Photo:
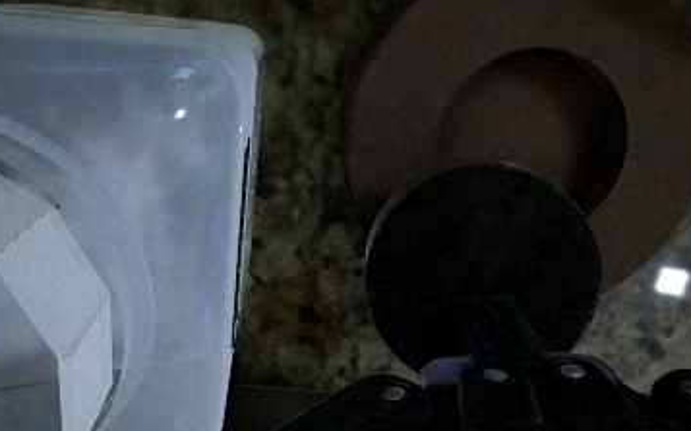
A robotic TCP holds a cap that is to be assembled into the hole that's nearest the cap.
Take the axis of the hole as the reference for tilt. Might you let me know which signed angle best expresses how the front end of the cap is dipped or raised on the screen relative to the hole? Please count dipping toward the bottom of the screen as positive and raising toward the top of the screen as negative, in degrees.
+6°
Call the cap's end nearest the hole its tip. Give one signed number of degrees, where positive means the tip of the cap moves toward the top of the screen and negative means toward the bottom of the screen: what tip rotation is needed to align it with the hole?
6
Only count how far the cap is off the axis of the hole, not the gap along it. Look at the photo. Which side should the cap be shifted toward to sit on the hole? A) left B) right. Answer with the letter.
B
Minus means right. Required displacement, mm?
-21.5 mm
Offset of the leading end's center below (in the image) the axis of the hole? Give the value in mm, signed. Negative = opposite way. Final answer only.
+25.0
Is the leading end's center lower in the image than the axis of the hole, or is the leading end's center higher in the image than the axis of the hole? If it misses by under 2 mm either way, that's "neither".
Lower
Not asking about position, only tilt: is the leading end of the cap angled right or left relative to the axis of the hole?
Right
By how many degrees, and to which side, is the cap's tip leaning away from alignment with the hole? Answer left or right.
6 degrees, right
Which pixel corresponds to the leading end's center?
(469, 262)
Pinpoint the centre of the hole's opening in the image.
(530, 149)
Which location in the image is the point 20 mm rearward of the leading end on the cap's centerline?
(481, 281)
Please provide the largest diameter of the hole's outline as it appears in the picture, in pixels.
206 px
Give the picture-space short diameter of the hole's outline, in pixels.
183 px
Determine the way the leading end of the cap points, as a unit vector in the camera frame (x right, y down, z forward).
[0.08, -0.23, 0.97]
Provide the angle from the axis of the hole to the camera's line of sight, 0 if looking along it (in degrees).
22°
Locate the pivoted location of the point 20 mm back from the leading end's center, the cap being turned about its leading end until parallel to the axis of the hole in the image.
(490, 290)
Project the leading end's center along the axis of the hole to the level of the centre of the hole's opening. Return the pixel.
(449, 233)
